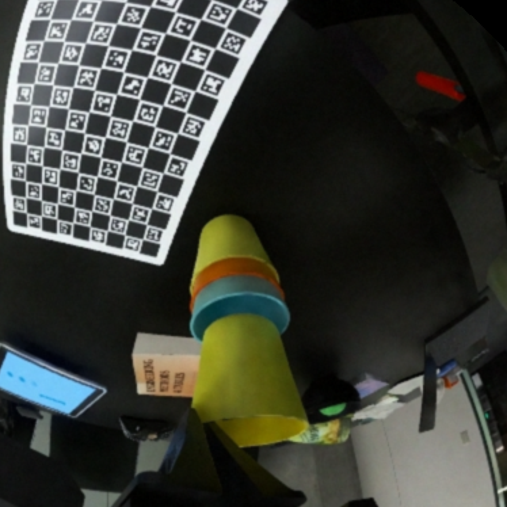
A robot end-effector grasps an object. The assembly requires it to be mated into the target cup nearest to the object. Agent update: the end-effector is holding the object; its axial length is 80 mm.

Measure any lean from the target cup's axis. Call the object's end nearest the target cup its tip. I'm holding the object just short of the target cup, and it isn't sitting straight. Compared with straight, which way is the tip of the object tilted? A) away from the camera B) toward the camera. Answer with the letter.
A
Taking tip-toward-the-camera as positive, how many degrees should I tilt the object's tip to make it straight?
3.2 degrees
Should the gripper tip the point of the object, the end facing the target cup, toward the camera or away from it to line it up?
Toward the camera
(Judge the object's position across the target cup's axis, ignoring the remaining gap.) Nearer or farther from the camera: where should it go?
nearer
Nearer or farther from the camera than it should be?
farther
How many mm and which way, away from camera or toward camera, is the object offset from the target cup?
7.1 mm away from the camera.
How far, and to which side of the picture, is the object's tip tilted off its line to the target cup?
2.4° to the right
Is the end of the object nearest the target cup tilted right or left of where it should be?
right
